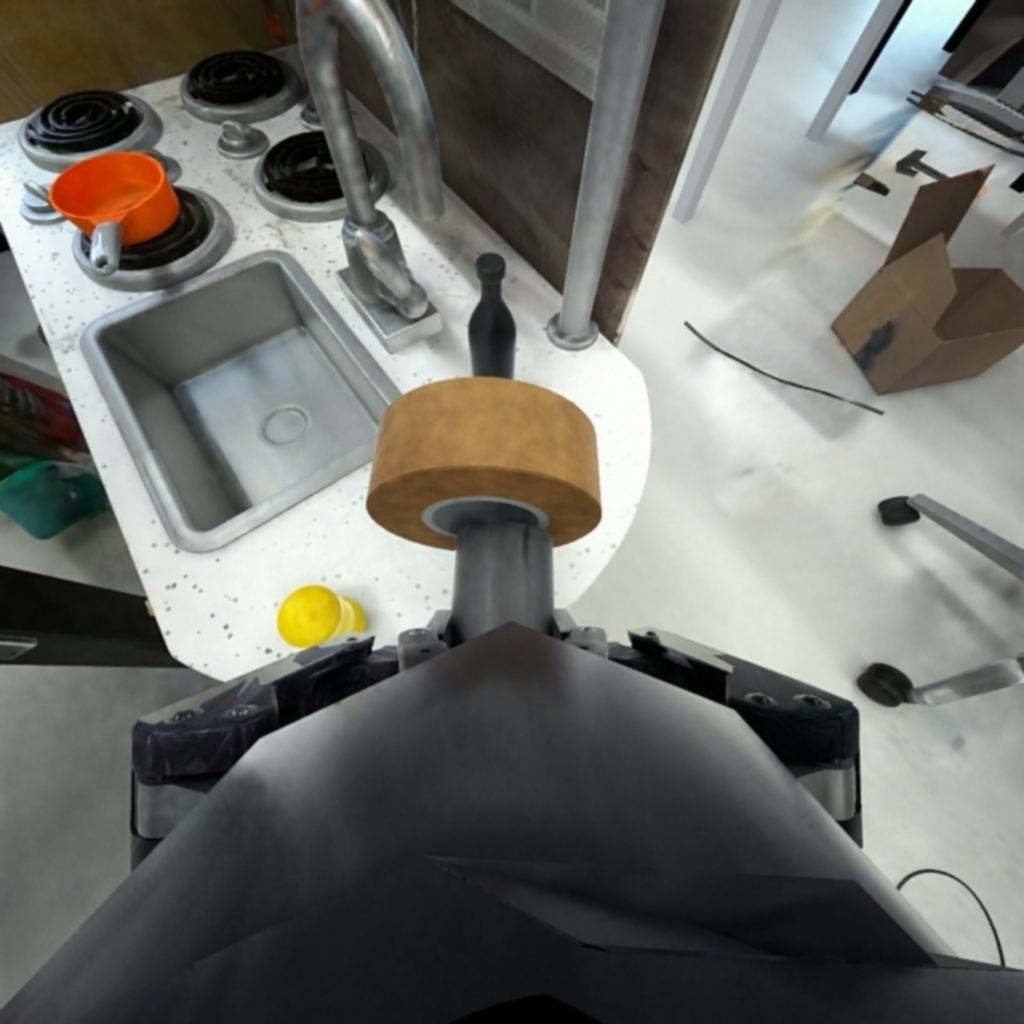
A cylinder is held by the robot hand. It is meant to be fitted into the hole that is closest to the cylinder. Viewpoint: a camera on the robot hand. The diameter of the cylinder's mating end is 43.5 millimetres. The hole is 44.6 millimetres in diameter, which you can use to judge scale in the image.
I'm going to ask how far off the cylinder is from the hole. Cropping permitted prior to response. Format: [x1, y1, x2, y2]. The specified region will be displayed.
[360, 410, 620, 670]
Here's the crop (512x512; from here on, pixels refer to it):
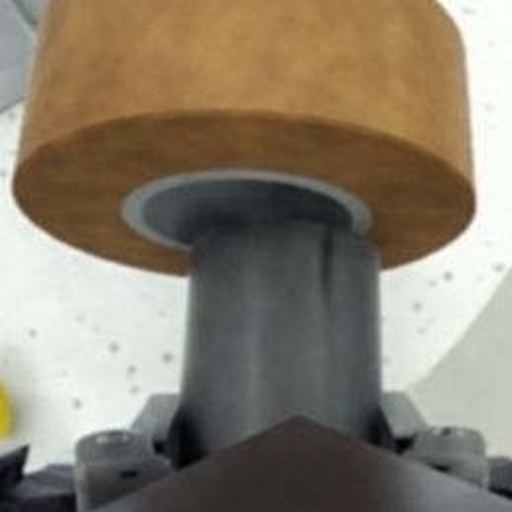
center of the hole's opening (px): [247, 221]
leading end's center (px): [285, 253]
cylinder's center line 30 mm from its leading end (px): [282, 384]
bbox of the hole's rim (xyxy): [141, 178, 352, 254]
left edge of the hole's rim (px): [141, 217]
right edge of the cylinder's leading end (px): [378, 255]
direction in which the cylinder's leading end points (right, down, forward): [0.01, -0.92, 0.38]

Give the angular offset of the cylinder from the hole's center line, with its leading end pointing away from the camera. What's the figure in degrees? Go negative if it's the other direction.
0

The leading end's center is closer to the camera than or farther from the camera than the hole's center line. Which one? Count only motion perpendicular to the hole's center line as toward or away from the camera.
farther

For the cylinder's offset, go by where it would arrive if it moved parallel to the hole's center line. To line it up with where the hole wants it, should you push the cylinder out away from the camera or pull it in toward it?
Pull in

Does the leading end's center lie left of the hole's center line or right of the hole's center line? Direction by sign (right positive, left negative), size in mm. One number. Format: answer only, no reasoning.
8.6

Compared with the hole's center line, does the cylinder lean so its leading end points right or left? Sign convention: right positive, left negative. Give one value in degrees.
0
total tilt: 0 deg
